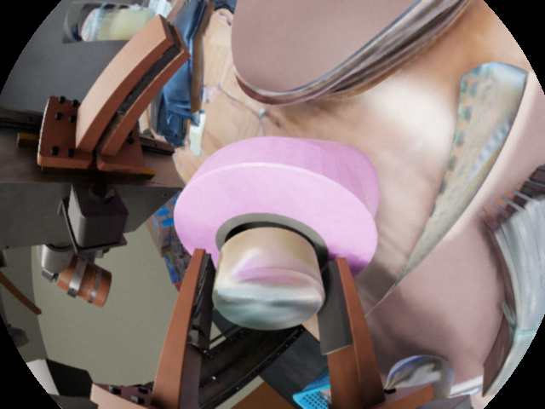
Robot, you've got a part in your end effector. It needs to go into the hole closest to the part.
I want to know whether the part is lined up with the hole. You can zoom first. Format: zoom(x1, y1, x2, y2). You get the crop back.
zoom(190, 160, 390, 360)
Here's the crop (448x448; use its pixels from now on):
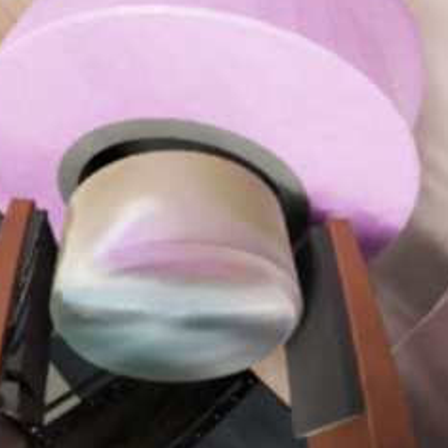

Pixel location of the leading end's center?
[174, 241]

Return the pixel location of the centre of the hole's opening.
[180, 213]

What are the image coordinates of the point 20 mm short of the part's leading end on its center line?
[176, 322]

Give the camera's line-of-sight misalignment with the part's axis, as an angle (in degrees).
49.2°

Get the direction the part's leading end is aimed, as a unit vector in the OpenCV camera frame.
[-0.03, -0.52, 0.85]

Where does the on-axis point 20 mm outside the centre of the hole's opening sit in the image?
[165, 292]

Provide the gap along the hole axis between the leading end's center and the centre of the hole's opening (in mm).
9.5 mm

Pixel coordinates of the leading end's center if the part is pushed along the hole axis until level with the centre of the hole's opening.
[180, 204]

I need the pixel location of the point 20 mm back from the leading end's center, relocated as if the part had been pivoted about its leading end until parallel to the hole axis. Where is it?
[157, 329]

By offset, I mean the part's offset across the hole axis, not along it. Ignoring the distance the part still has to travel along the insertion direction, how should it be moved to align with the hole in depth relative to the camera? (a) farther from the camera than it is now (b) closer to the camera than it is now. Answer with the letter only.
a

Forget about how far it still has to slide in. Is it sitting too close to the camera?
Yes

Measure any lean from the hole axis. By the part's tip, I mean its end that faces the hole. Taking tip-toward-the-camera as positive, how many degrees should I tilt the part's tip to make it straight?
12.4 degrees

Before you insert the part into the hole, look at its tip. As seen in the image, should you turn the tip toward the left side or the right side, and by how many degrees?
The right side, 8.8 degrees

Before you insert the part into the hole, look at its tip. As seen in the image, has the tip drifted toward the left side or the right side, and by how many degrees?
The left side, 8.8 degrees
